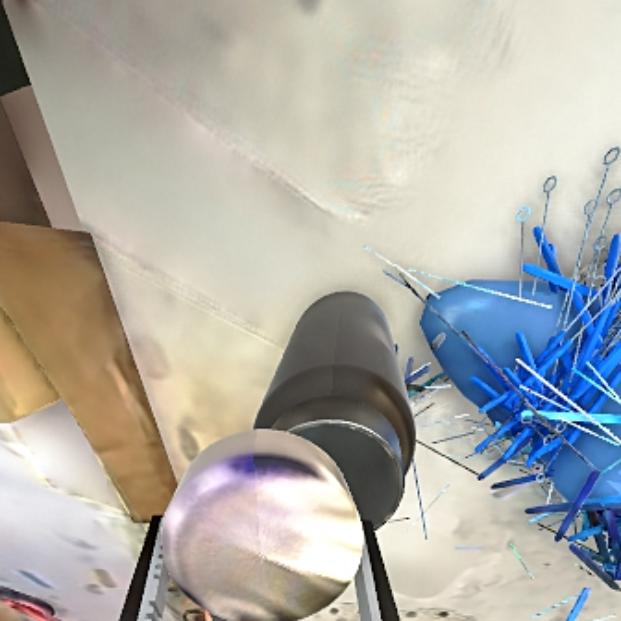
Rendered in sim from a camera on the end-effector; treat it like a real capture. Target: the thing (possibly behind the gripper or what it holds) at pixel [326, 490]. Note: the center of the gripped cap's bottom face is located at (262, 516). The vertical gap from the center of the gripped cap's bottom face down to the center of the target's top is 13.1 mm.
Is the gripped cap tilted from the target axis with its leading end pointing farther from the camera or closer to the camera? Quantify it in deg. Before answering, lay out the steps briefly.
If it were straight, the gripped cap would be seen about 40° from end-on
It's seen about 30° from end-on
Its back end leans 40 - 30 = 10° closer to the camera, so its leading end points farther from the camera
Answer: farther, 10°
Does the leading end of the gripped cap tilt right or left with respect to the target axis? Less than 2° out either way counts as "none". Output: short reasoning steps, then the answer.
Leading end at (262, 516)
20 mm back along its center line: (261, 544)
If it were straight, that would be at (252, 551)
The difference has a component of 7.7 px right
At about 2.83 px/mm, that's 7.7 / 2.83 = 2.7 mm
Its back end leans asin(2.7 / 20) = 8° that way, so its leading end points left
Answer: left
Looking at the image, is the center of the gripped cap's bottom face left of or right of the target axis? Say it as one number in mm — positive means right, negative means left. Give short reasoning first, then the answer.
Leading end at (262, 516), target at (326, 490)
Gap along the axis ≈ 13.1 mm
Pushed straight on, it lands at (268, 496)
Its miss has a component of 55.5 px left
Scale that way ≈ 2.45 px/mm
Offset = 55.5 / 2.45 = 22.7 mm
Answer: -22.7
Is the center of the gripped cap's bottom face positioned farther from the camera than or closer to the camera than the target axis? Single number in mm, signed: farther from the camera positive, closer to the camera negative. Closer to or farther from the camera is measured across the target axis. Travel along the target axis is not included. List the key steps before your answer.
Leading end at (262, 516), target at (326, 490)
Gap along the axis ≈ 13.1 mm
Pushed straight on, it lands at (268, 496)
Its miss has a component of 16.1 px farther from the camera
Scale that way ≈ 2.01 px/mm
Offset = 16.1 / 2.01 = 8.0 mm
Answer: 8.0
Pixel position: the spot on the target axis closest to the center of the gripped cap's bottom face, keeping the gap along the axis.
(324, 510)
